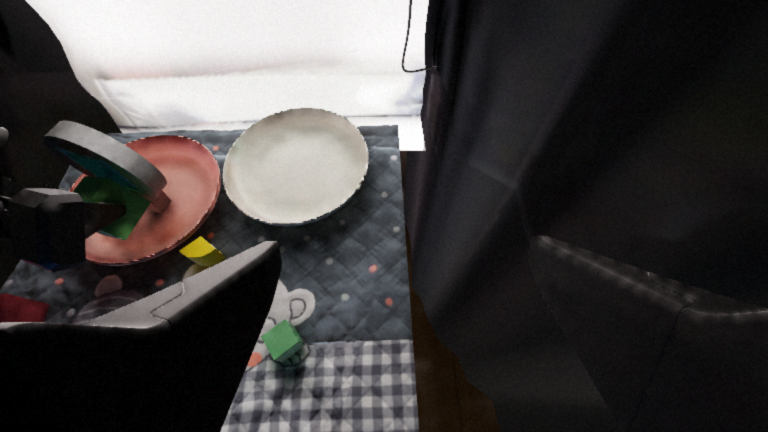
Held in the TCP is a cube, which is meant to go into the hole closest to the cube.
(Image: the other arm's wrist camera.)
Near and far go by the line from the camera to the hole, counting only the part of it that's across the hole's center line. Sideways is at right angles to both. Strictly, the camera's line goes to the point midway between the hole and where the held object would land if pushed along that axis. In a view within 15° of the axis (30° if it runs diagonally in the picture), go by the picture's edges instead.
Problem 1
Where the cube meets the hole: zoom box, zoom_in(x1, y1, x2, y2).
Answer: zoom_in(30, 110, 240, 320)
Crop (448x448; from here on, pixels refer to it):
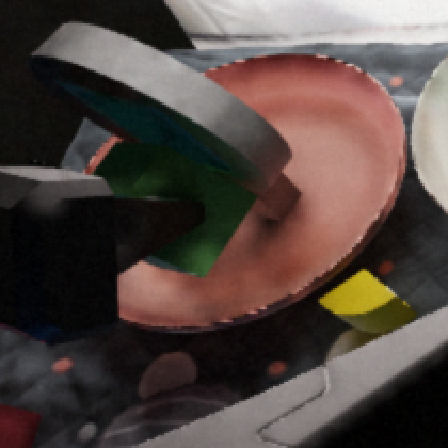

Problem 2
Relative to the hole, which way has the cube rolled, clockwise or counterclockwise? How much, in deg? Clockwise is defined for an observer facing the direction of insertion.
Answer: 20 degrees counterclockwise

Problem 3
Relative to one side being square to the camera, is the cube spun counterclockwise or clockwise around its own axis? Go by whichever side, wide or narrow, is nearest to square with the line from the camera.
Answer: Clockwise

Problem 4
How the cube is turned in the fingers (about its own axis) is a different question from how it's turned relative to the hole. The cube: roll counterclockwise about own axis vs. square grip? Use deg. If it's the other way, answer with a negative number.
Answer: 10

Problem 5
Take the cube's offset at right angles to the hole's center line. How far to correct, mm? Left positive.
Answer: 20.7 mm

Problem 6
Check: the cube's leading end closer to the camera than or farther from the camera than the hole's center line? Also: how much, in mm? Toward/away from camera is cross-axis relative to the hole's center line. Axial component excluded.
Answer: Unclear from this view: somewhere between 1.0 mm farther and 21.0 mm farther. I'd look again from closer, or from another side.
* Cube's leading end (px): (189, 169)
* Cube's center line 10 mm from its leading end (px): (178, 185)
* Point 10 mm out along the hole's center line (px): (142, 148)
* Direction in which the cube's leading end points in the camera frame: [0.29, -0.87, 0.39]
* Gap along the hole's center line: 6.9 mm
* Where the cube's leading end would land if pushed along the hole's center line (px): (198, 158)
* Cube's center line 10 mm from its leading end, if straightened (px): (176, 184)
